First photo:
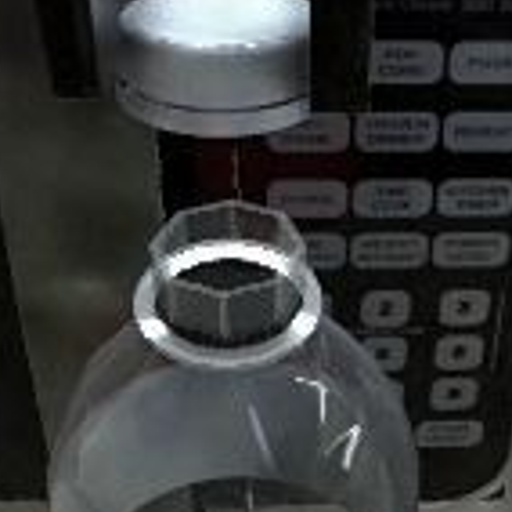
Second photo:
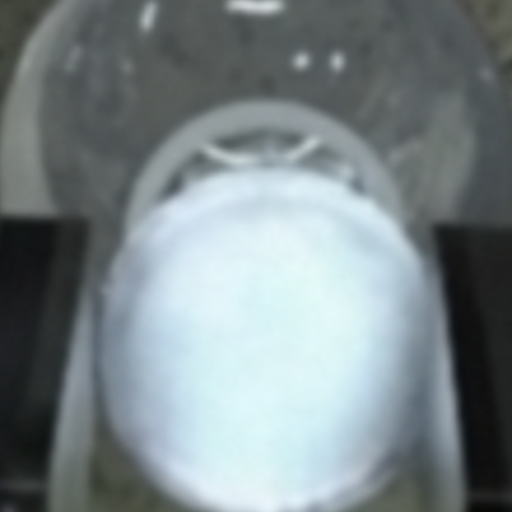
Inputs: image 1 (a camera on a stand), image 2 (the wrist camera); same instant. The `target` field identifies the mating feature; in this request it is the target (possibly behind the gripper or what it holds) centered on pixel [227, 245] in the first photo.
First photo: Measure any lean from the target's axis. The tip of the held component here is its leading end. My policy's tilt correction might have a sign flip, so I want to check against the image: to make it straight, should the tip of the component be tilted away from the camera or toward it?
The tip should be tilted away from the camera.
